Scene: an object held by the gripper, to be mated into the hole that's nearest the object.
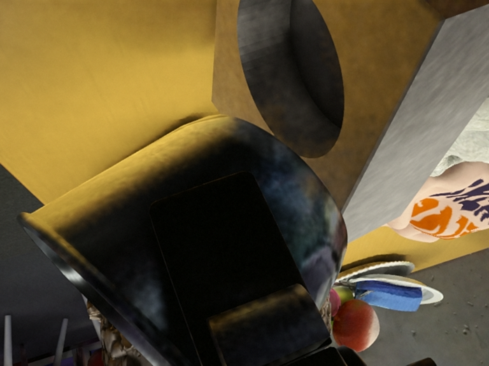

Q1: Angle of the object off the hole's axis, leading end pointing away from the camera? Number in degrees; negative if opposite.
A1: 6.6

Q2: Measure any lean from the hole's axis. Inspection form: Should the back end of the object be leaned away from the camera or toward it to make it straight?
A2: The back end should be leaned 6.6° away from the camera.

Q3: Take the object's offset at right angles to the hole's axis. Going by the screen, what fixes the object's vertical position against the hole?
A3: Bring it higher

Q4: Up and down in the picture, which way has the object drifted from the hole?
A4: Down

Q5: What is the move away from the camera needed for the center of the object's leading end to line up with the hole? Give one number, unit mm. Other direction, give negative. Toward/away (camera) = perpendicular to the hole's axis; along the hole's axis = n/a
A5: 27

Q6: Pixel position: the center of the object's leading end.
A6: [269, 189]

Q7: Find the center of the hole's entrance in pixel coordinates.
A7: [283, 70]

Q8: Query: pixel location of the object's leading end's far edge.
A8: [231, 198]

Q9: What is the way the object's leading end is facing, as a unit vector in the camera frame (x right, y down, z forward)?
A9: [0.65, -0.65, 0.39]

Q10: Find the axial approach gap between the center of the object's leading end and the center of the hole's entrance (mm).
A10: 34 mm

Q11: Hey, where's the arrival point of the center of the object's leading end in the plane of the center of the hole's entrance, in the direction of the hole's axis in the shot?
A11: [358, 150]

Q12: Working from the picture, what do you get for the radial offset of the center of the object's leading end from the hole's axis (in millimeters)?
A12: 44 mm
